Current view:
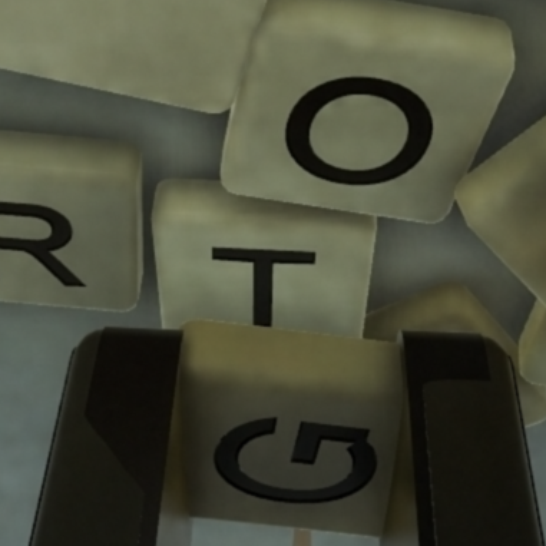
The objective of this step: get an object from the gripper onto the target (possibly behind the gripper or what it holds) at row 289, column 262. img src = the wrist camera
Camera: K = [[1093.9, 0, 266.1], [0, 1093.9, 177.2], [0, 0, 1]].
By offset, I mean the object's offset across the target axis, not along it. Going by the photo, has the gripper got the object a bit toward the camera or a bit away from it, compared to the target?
A bit toward the camera, 6 mm.
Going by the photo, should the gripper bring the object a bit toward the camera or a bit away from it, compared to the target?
A bit away from the camera, 6 mm.
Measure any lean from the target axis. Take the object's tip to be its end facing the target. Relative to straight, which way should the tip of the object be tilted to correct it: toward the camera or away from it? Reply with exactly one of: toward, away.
toward
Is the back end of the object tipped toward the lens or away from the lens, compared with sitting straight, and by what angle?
Toward the lens, 5°
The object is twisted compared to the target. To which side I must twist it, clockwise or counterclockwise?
Counterclockwise
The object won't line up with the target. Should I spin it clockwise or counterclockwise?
Spin it 7° counterclockwise.
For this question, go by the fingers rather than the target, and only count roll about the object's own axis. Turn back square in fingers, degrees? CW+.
-7°
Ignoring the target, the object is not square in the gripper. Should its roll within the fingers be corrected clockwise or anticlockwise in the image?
Anticlockwise
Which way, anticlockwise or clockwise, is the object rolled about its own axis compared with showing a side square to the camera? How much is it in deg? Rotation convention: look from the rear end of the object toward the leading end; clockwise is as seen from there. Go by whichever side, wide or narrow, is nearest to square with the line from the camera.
8 deg clockwise
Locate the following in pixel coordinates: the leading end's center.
[294, 408]
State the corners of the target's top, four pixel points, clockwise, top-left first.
[147, 214], [379, 225], [361, 355], [161, 345]
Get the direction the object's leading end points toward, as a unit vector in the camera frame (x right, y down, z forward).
[0.04, -0.67, 0.74]
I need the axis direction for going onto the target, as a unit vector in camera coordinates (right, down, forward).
[0.05, -0.74, 0.67]
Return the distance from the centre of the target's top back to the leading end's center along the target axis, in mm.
15
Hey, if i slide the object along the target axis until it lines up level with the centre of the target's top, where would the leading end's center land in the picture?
[300, 248]
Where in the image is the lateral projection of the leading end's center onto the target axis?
[251, 446]
